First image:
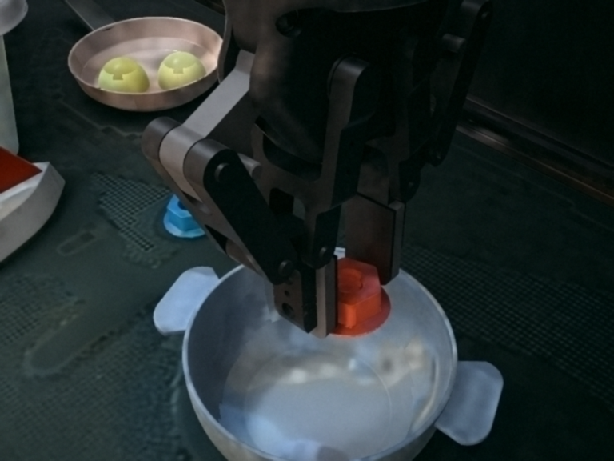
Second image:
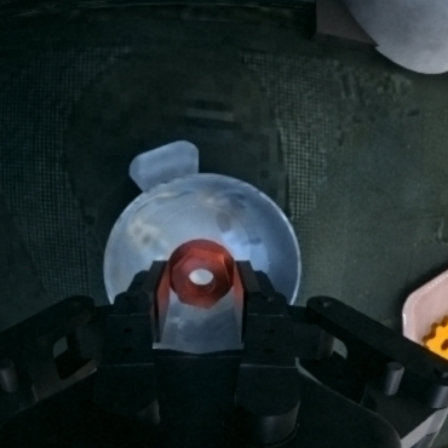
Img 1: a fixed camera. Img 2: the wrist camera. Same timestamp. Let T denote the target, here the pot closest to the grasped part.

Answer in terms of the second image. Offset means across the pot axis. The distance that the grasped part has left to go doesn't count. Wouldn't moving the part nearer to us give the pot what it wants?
No
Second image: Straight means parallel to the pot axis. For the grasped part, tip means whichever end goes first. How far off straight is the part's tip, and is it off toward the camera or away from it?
4°, toward the camera
